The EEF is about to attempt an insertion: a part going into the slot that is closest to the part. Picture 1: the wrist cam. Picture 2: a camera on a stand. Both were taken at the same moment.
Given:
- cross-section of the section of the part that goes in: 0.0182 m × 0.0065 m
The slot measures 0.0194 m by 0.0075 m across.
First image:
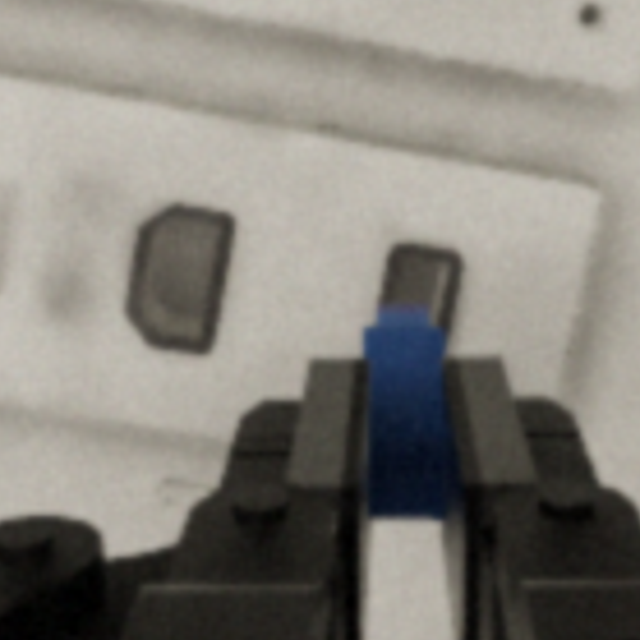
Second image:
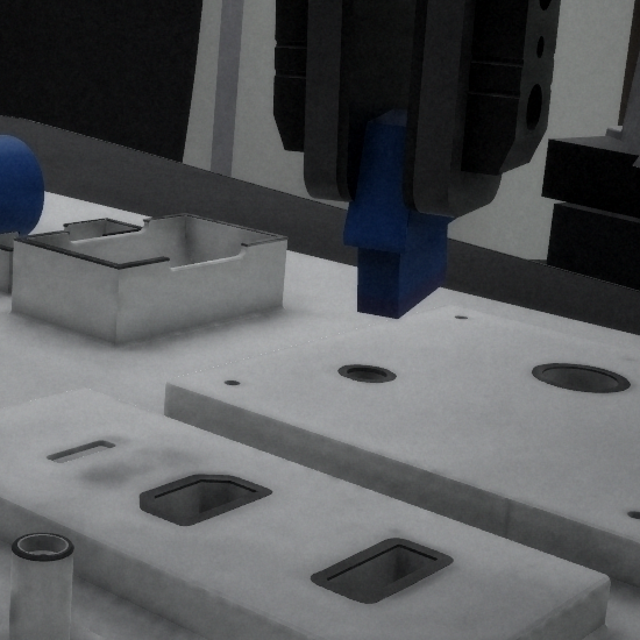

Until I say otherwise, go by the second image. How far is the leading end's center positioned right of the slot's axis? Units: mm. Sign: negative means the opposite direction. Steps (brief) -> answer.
Leading end at (402, 296), slot at (383, 568)
Gap along the axis ≈ 40.3 mm
Pushed straight in, it lands at (376, 550)
Its miss has a component of 8.6 px left
Scale that way ≈ 6.66 px/mm
Offset = 8.6 / 6.66 = 1.3 mm
So: -1.3
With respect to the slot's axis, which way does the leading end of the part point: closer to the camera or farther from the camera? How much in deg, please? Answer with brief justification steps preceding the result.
Leading end at (402, 296)
10 mm back along its center line: (404, 231)
If it were straight, that would be at (409, 229)
The difference has a component of 1.4 px closer to the camera
At about 1.3 px/mm, that's 1.4 / 1.3 = 1.1 mm
Its tail end leans asin(1.1 / 10) = 6° that way, so its leading end points farther from the camera
So: Farther, 6°
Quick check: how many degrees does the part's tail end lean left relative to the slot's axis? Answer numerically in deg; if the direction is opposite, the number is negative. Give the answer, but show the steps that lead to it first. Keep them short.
Leading end at (402, 296)
10 mm back along its center line: (404, 231)
If it were straight, that would be at (409, 229)
The difference has a component of 4.9 px left
At about 6.98 px/mm, that's 4.9 / 6.98 = 0.7 mm
Its tail end leans asin(0.7 / 10) = 4° that way, so its leading end points right
So: 4
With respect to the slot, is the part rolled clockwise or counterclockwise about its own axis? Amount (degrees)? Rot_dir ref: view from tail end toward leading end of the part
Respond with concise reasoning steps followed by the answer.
Across its leading end, its midline runs from (382, 293) to (423, 300)
Matched to the slot, that would run from (384, 292) to (421, 301)
So it's rolled about 11° counterclockwise
So: Counterclockwise, 11°
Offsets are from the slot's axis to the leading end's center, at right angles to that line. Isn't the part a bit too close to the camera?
No
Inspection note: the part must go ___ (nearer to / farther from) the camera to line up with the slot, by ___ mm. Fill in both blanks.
Nearer to, 6.2 mm
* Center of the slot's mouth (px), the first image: (413, 319)
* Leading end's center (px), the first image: (402, 370)
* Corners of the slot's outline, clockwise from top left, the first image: (402, 255), (450, 264), (425, 382), (378, 374)
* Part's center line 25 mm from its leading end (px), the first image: (405, 472)
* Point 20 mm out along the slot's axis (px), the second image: (396, 442)
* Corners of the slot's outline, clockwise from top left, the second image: (324, 579), (398, 543), (439, 558), (366, 596)
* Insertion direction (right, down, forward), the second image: [-0.07, 0.97, 0.25]
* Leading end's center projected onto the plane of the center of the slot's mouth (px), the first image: (391, 286)
